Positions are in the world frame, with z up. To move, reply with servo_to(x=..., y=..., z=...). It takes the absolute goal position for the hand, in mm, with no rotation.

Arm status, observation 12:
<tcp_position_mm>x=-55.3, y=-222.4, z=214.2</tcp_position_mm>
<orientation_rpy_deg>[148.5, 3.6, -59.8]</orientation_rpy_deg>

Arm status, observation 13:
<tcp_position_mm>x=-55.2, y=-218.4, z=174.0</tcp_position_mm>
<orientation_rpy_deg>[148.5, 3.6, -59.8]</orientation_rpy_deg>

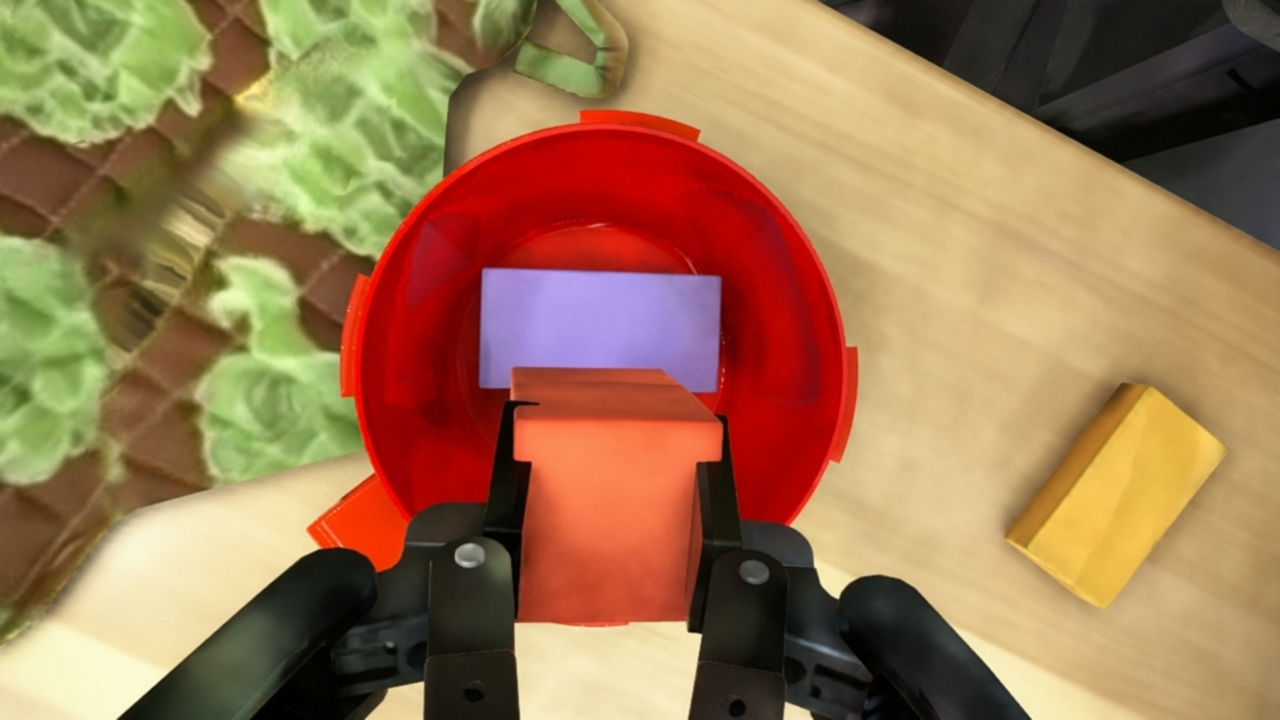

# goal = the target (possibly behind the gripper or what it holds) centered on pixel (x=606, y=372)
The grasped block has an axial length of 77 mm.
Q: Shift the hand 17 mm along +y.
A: servo_to(x=-55.2, y=-201.4, z=174.0)
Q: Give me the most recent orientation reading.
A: [148.5, 3.6, -59.8]
